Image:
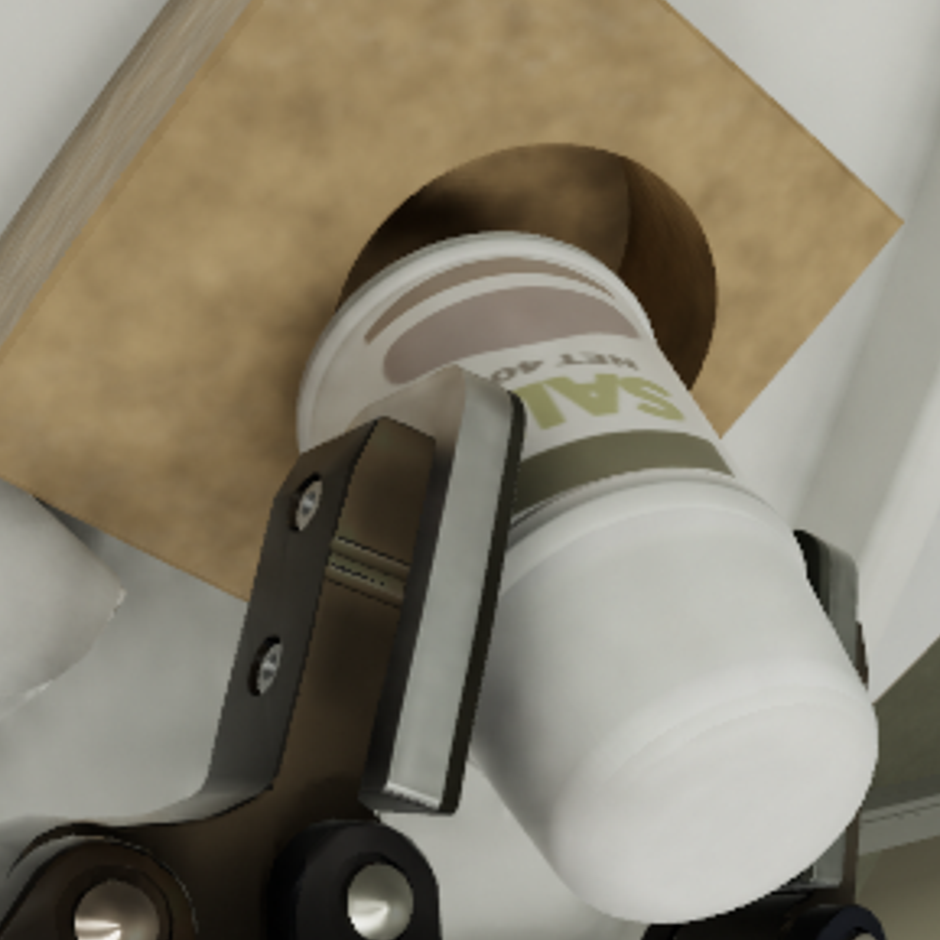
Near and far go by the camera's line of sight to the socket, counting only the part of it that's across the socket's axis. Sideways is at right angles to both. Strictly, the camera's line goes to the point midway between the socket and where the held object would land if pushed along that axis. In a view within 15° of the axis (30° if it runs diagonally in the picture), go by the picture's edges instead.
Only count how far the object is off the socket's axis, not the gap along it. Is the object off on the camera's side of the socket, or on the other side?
the other side
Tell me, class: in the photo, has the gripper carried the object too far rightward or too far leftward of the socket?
It has carried it too far leftward.
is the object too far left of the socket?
yes
